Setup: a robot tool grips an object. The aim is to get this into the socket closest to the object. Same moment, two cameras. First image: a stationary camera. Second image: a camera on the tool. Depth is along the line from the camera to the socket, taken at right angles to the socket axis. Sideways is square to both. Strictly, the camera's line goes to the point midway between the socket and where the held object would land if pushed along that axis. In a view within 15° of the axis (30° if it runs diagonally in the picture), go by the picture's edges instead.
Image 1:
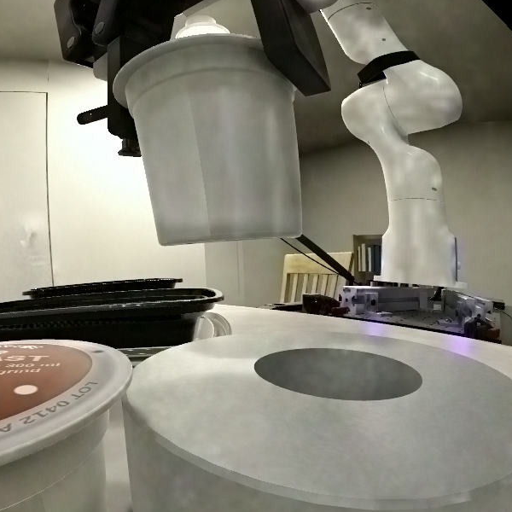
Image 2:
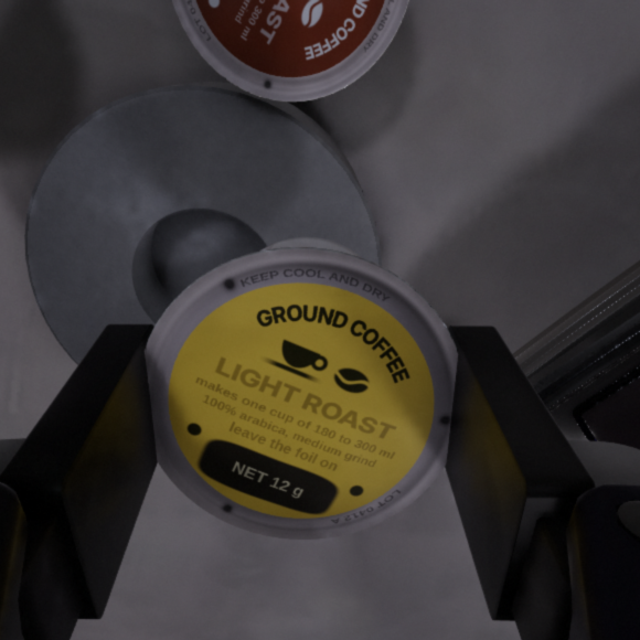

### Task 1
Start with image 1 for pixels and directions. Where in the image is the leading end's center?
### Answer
(230, 240)
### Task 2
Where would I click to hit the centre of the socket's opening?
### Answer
(338, 368)
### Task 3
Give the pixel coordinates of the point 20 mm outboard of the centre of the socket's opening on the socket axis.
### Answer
(342, 280)
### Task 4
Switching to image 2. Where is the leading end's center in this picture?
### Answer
(306, 316)
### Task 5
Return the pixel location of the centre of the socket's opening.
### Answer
(205, 281)
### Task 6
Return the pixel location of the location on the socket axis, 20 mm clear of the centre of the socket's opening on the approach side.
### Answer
(191, 310)
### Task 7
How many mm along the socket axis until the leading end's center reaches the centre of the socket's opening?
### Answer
29.8 mm
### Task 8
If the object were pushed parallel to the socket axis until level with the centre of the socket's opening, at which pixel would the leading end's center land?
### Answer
(307, 273)
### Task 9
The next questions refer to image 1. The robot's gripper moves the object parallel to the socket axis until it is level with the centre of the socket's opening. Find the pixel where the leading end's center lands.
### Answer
(233, 353)
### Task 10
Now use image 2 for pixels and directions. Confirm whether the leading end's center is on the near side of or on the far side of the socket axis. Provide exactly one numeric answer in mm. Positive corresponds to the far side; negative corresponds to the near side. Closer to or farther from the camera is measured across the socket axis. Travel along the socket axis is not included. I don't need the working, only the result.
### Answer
-10.2
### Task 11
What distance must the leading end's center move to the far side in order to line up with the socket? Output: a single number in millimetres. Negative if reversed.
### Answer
10.2
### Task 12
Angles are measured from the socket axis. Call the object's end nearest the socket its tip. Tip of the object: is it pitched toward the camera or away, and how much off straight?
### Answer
Away, 5°
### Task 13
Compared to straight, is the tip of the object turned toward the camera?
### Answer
No
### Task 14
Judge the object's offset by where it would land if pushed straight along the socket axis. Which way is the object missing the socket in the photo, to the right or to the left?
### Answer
It's missing it to the right.
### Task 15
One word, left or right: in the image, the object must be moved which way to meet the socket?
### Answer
left
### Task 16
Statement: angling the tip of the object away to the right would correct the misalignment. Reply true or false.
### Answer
false
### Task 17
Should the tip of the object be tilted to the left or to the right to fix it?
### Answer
The tip should be tilted to the left.
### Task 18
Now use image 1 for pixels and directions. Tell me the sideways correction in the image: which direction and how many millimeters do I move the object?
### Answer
Right, 26.8 mm
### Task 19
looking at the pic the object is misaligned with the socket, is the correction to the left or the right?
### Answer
to the right
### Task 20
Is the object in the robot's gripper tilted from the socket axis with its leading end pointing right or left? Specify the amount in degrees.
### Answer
1 degree right
